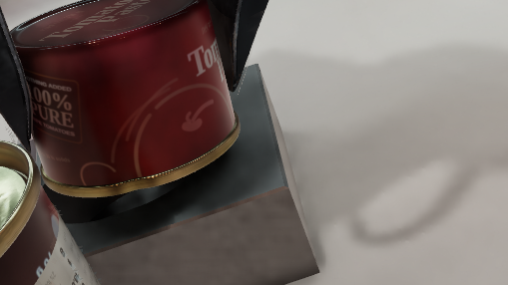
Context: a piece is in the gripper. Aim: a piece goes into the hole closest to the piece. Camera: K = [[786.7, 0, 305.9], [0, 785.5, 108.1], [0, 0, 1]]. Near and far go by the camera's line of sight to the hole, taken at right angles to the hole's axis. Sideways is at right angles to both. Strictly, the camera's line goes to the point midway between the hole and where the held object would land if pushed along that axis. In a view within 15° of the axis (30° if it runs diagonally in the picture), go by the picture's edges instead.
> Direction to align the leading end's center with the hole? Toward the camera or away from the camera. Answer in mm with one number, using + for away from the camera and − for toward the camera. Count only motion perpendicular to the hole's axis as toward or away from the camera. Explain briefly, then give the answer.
Leading end at (143, 148), hole at (127, 165)
Gap along the axis ≈ 9.2 mm
Pushed straight in, it lands at (156, 176)
Its miss has a component of 21.8 px toward the camera
Scale that way ≈ 1.47 px/mm
Offset = 21.8 / 1.47 = 14.8 mm
So: 14.8
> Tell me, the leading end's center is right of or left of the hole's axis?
right
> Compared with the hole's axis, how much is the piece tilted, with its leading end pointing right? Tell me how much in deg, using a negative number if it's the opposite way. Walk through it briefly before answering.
Leading end at (143, 148)
30 mm back along its center line: (113, 45)
If it were straight, that would be at (99, 51)
The difference has a component of 15.5 px right
At about 3.95 px/mm, that's 15.5 / 3.95 = 3.9 mm
Its rear end leans asin(3.9 / 30) = 7° that way, so its leading end points left
So: -7
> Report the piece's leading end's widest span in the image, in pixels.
203 px
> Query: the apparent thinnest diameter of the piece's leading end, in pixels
74 px
